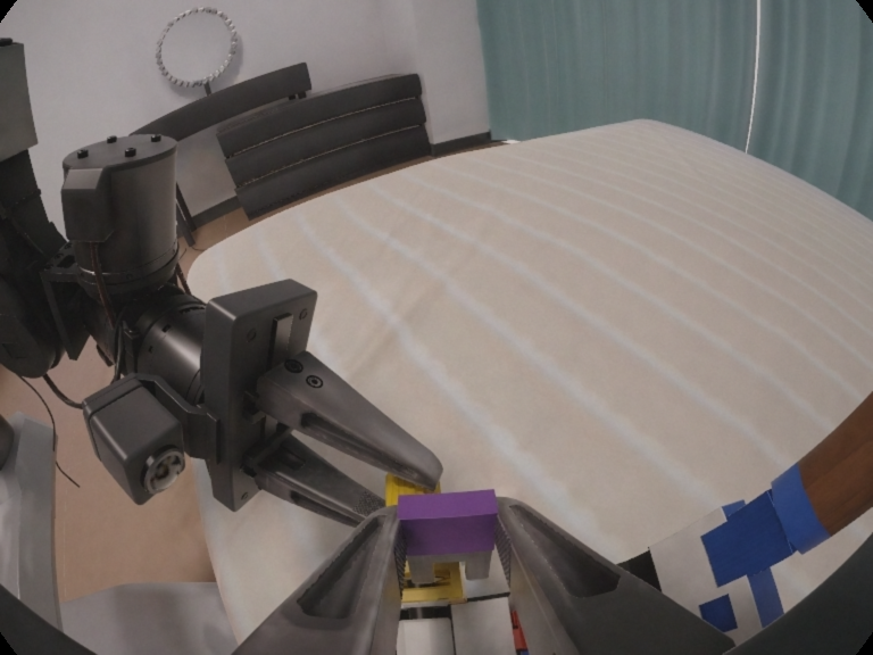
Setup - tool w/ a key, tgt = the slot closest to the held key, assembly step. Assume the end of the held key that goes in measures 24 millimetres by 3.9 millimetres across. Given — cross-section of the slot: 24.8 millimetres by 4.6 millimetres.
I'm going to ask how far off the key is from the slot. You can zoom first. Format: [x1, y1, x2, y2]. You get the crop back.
[290, 385, 560, 655]
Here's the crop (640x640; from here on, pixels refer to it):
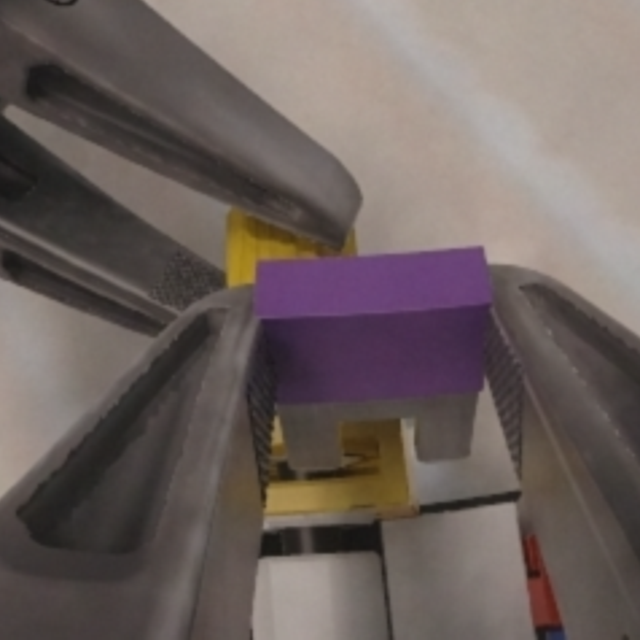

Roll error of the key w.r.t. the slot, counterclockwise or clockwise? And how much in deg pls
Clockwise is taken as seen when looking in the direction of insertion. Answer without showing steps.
1.1° clockwise

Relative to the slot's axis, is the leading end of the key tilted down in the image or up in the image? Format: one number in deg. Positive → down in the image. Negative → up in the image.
18.4

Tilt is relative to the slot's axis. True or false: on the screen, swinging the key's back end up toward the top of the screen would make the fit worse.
True

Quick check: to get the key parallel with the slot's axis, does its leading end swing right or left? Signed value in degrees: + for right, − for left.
4.2

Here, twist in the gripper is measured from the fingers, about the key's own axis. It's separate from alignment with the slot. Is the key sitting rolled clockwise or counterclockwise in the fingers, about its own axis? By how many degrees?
0.4° clockwise

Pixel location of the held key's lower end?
(379, 462)

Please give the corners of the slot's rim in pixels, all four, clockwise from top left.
(204, 448), (376, 436), (380, 478), (205, 489)

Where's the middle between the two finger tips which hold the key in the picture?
(373, 319)

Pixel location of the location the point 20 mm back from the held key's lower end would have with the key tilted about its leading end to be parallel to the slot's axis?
(363, 441)

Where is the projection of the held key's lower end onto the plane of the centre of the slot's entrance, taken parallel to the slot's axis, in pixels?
(380, 464)
